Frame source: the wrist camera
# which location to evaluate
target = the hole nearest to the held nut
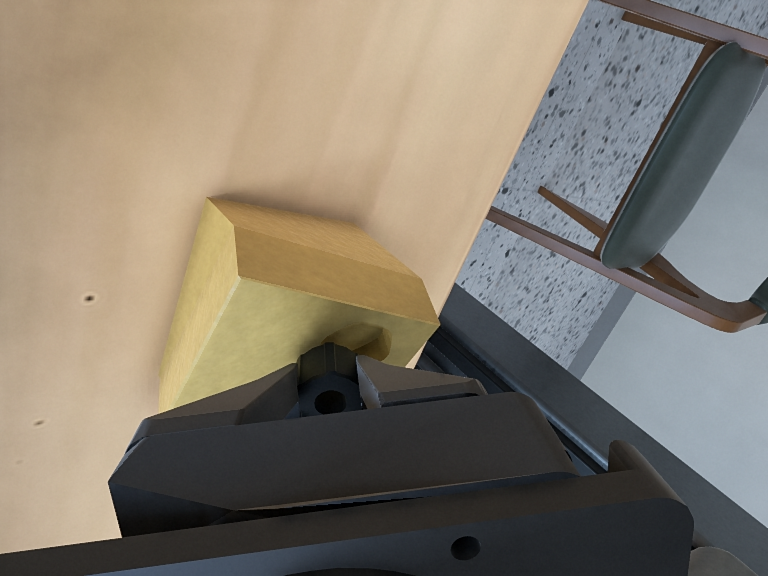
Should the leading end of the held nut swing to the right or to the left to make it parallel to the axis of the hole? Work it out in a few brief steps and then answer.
Leading end at (329, 369)
10 mm back along its center line: (330, 390)
If it were straight, that would be at (334, 395)
The difference has a component of 3.1 px to the left
At about 3.41 px/mm, that's 3.1 / 3.41 = 0.9 mm
Its back end leans asin(0.9 / 10) = 5° that way, so its leading end points to the right
Answer: Left
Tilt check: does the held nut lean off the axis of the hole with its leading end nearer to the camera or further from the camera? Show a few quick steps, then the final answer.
If it were straight, the held nut would be seen about 53° from end-on
It's seen about 37° from end-on
Its back end leans 53 - 37 = 16° nearer to the camera, so its leading end points further from the camera
Answer: Further
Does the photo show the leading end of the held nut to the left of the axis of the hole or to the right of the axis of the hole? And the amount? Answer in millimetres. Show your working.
Leading end at (329, 369), hole at (355, 348)
Gap along the axis ≈ 4.6 mm
Pushed straight in, it lands at (326, 357)
Its miss has a component of 30.5 px to the left
Scale that way ≈ 3.19 px/mm
Offset = 30.5 / 3.19 = 9.6 mm
Answer: Left, 9.6 mm
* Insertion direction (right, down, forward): [-0.23, -0.69, 0.69]
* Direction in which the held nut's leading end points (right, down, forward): [-0.11, -0.49, 0.86]
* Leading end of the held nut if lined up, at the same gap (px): (358, 360)
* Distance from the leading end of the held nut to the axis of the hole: 9.6 mm
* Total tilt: 17°
